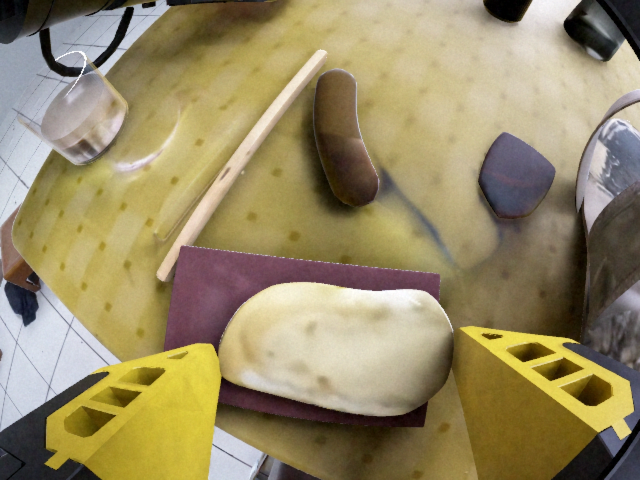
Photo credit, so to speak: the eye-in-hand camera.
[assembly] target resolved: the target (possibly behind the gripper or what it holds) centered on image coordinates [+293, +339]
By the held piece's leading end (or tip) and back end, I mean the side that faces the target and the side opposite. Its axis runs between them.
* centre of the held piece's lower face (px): [335, 350]
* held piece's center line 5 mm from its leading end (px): [336, 353]
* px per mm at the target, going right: 2.9
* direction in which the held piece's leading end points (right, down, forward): [0.03, 0.13, 0.99]
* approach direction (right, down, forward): [0.05, 0.27, 0.96]

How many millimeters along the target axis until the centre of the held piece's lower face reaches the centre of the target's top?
Unclear from nearly end-on: roughly 0 to 9 mm. A look from the side would settle it.
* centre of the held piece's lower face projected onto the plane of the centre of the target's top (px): [335, 348]

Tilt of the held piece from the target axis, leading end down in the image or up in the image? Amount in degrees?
8 degrees up

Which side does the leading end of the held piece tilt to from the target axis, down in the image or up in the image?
up

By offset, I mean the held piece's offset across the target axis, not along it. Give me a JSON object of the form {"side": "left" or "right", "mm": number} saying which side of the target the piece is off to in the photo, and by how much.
{"side": "right", "mm": 14}

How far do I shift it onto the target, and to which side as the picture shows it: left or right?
14 mm to the left

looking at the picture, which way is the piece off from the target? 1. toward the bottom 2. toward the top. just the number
1

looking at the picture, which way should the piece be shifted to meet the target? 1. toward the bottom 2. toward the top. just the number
2
